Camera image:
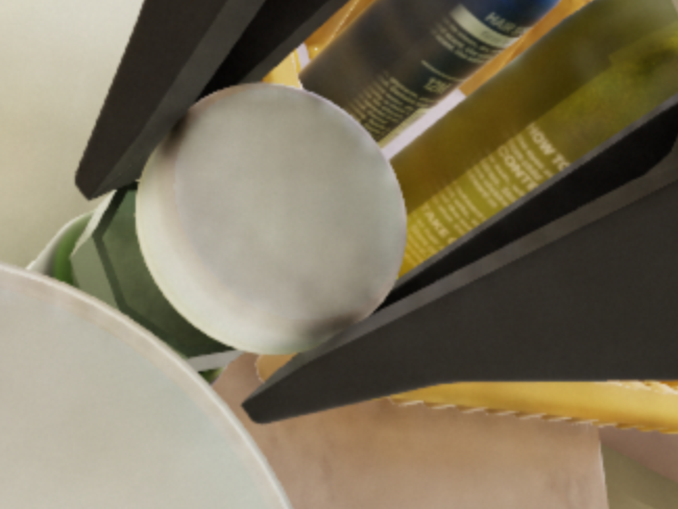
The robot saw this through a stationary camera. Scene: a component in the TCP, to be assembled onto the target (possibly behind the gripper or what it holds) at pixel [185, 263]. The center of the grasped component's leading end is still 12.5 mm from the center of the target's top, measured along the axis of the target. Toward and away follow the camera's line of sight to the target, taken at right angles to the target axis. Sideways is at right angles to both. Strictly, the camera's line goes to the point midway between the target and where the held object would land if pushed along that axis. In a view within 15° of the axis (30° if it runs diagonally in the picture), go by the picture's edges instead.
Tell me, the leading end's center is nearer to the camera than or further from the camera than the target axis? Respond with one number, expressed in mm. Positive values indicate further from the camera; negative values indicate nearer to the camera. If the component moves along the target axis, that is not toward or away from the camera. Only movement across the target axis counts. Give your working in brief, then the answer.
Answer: Leading end at (260, 227), target at (185, 263)
Gap along the axis ≈ 12.5 mm
Pushed straight on, it lands at (205, 274)
Its miss has a component of 8.1 px further from the camera
Scale that way ≈ 5.38 px/mm
Offset = 8.1 / 5.38 = 1.5 mm
Answer: +1.5
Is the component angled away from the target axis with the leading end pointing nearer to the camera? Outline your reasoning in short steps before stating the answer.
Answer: If it were straight, the component would be seen about 49° from end-on
It's seen about 33° from end-on
Its tail end leans 49 - 33 = 16° nearer to the camera, so its leading end points further from the camera
Answer: no
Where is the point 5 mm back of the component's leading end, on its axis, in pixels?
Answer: (277, 212)
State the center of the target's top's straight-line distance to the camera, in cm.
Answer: 13.9 cm
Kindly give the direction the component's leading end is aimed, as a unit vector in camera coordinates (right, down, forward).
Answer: [-0.39, 0.38, 0.84]
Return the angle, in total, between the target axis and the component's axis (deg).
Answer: 16°
